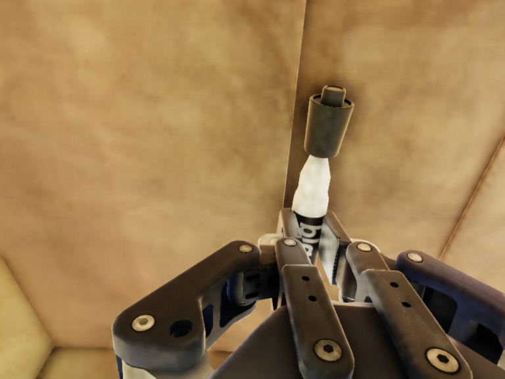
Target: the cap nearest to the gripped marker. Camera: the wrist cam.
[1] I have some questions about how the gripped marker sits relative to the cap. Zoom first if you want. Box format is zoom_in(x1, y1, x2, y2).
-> zoom_in(240, 120, 380, 260)
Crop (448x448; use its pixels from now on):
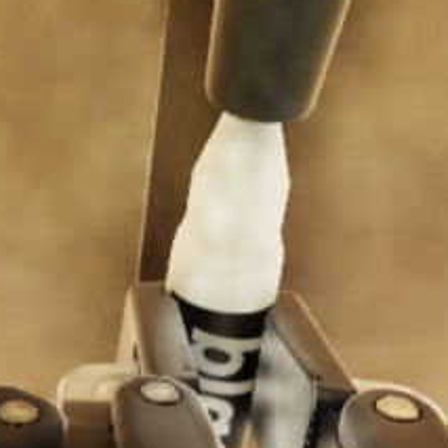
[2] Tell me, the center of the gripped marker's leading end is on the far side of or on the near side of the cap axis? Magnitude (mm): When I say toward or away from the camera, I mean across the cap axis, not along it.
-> Far side, 2.3 mm
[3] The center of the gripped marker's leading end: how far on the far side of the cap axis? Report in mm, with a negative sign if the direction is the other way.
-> +2.3
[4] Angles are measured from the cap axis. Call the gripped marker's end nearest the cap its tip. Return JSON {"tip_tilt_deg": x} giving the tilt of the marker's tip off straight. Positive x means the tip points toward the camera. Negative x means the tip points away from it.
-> {"tip_tilt_deg": -7.9}
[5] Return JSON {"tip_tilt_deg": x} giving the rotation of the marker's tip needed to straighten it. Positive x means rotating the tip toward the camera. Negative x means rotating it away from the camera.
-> {"tip_tilt_deg": 7.9}
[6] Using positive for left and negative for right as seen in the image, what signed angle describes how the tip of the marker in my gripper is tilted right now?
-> 2.2°
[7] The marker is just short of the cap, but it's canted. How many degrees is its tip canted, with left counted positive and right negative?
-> +2.2°
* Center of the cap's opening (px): (258, 96)
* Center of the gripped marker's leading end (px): (252, 114)
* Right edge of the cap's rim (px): (311, 106)
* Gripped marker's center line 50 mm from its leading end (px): (201, 395)
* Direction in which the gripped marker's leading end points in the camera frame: [0.08, -0.90, -0.44]
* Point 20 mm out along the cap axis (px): (232, 213)
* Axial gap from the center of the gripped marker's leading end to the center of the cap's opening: 4.2 mm
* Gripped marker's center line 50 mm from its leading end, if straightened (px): (195, 369)
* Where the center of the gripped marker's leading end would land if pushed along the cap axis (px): (258, 89)
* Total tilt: 8.2 degrees
